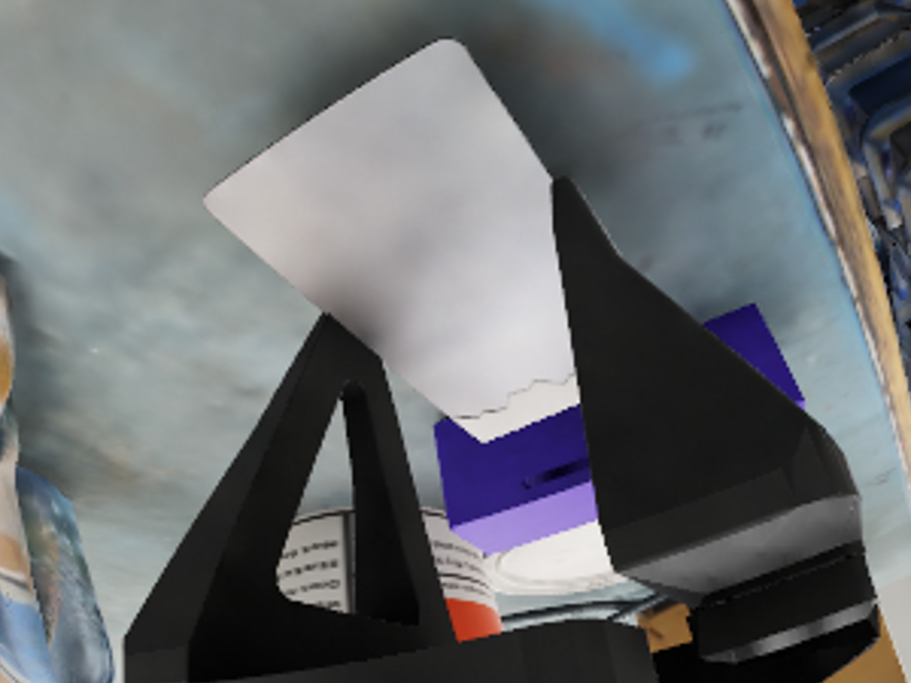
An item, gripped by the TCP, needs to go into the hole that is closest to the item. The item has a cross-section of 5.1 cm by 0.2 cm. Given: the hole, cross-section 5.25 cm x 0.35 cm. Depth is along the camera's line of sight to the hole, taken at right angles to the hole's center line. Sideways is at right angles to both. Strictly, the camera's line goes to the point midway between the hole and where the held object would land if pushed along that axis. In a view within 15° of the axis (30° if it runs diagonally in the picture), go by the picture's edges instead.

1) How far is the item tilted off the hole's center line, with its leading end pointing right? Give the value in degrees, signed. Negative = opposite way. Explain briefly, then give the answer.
Leading end at (571, 403)
50 mm back along its center line: (460, 283)
If it were straight, that would be at (494, 280)
The difference has a component of 31.0 px left
At about 5.4 px/mm, that's 31.0 / 5.4 = 5.7 mm
Its tail end leans asin(5.7 / 50) = 7° that way, so its leading end points right
Answer: 7
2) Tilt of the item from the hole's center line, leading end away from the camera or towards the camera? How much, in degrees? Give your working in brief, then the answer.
If it were straight, the item would be seen about 32° from end-on
It's seen about 38° from end-on
Its tail end leans 38 - 32 = 6° away from the camera, so its leading end points towards the camera
Answer: 6 degrees towards
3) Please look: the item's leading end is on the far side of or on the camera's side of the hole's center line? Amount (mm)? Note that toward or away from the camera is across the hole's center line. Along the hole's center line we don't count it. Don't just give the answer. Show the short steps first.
Leading end at (571, 403), hole at (606, 455)
Gap along the axis ≈ 34.4 mm
Pushed straight in, it lands at (604, 457)
Its miss has a component of 0.7 px towards the camera
Scale that way ≈ 3.13 px/mm
Offset = 0.7 / 3.13 = 0.2 mm
Answer: 0.2 mm to the camera's side
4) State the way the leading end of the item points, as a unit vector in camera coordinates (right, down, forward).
[0.44, 0.54, 0.71]
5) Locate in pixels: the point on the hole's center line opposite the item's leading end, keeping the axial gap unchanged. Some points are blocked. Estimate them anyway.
(572, 401)
